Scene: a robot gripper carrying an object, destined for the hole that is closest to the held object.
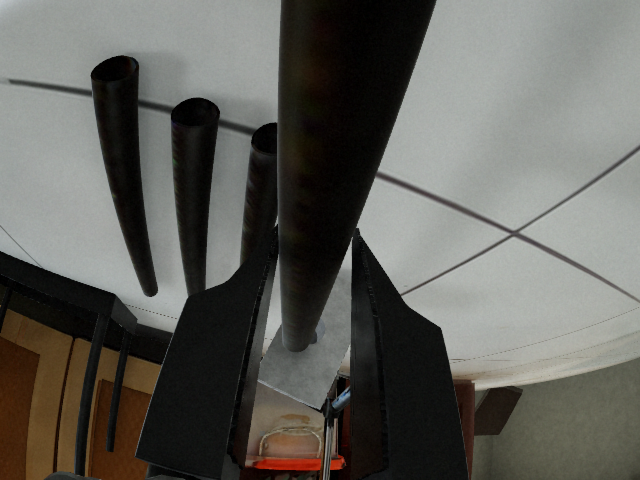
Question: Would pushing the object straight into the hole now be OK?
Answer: Not yet. Tilt the object's tail end 3° to the right, pivoting on its leading end. Move the object 8.4 mm to the right and 8.1 mm toward the top of the picture. Then slide it straight in.
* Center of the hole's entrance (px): (308, 328)
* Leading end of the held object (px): (296, 339)
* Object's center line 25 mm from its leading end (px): (297, 331)
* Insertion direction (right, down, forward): [-0.16, 0.47, 0.87]
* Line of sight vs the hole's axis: 14°
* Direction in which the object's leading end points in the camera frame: [-0.10, 0.49, 0.87]
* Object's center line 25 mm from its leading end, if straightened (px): (300, 332)
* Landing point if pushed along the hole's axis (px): (295, 340)
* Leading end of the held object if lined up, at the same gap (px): (309, 327)
